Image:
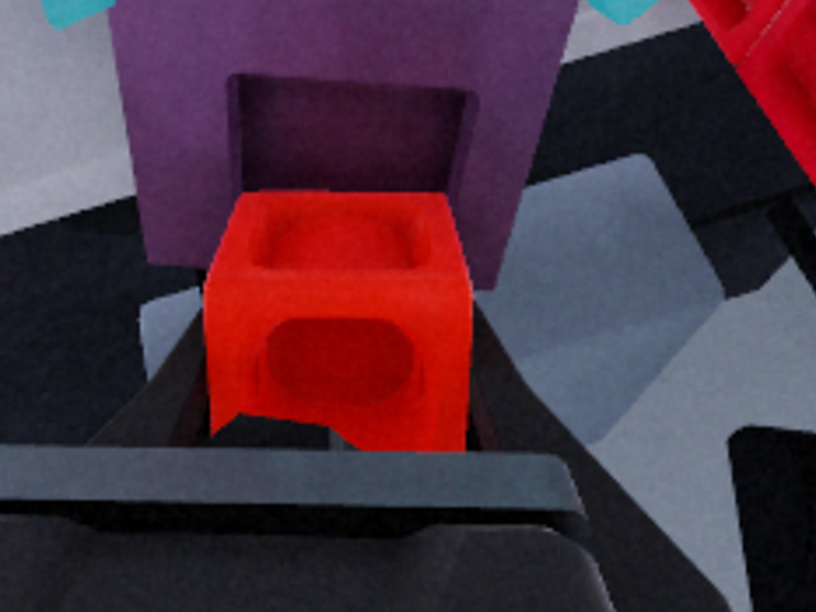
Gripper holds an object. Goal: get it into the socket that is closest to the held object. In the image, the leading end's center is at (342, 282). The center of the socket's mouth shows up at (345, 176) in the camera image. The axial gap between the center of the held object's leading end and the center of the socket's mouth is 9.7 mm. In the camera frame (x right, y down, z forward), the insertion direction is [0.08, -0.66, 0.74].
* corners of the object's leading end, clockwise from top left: (239, 189), (446, 190), (438, 369), (248, 365)
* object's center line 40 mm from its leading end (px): (337, 388)
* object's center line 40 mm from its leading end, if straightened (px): (332, 449)
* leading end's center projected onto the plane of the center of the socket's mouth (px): (344, 249)

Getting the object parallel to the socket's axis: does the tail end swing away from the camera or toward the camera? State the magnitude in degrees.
away, 23°

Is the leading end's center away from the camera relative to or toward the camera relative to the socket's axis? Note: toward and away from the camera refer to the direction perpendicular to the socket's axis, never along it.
away

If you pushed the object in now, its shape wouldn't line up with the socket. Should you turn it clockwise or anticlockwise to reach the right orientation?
Turn it clockwise.

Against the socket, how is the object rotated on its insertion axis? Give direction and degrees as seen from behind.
Anticlockwise 4°

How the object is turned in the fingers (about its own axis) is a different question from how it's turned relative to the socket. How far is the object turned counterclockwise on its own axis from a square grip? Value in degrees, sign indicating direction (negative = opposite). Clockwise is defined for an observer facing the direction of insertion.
-1
